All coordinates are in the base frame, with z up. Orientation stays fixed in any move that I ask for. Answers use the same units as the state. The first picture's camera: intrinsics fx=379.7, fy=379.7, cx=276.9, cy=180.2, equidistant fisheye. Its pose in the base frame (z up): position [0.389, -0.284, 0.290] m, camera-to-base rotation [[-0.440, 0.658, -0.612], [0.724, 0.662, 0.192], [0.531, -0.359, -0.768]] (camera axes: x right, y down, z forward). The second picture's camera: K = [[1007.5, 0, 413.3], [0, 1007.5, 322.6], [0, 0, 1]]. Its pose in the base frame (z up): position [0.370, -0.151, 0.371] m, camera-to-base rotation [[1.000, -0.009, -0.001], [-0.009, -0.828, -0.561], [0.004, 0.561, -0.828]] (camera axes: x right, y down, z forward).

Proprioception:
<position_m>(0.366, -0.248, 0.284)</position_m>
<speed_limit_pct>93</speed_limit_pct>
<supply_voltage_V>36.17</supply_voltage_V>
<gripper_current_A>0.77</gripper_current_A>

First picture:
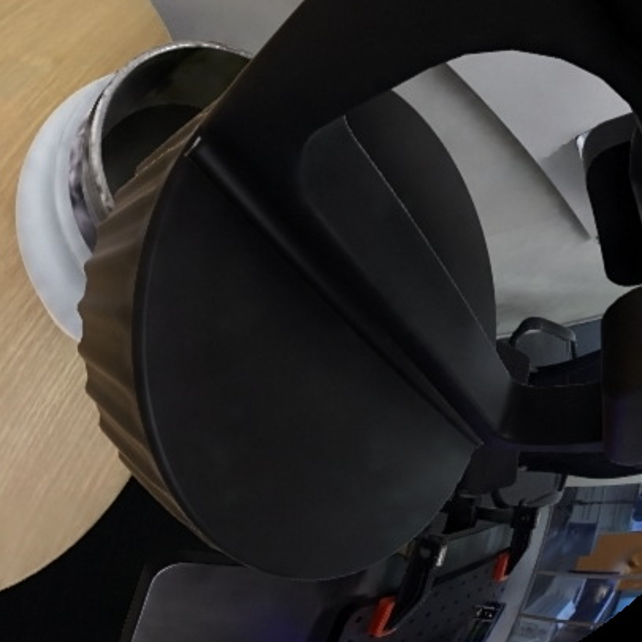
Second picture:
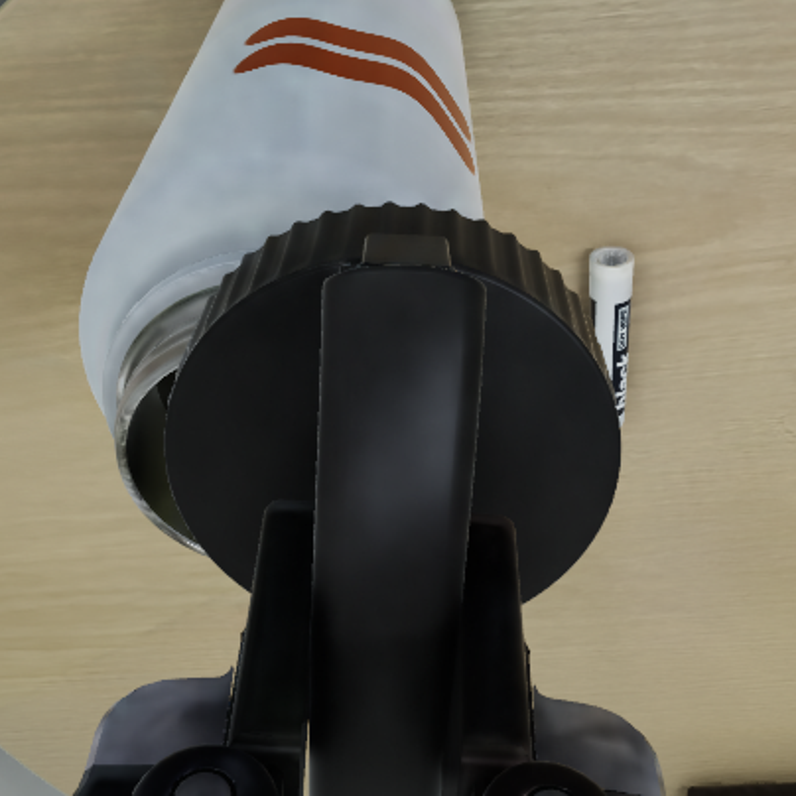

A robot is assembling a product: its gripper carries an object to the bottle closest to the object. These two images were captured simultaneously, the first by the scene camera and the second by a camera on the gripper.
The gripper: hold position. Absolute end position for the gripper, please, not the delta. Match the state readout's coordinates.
(0.366, -0.248, 0.284)

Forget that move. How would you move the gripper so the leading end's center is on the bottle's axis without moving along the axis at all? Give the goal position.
(0.342, -0.272, 0.284)
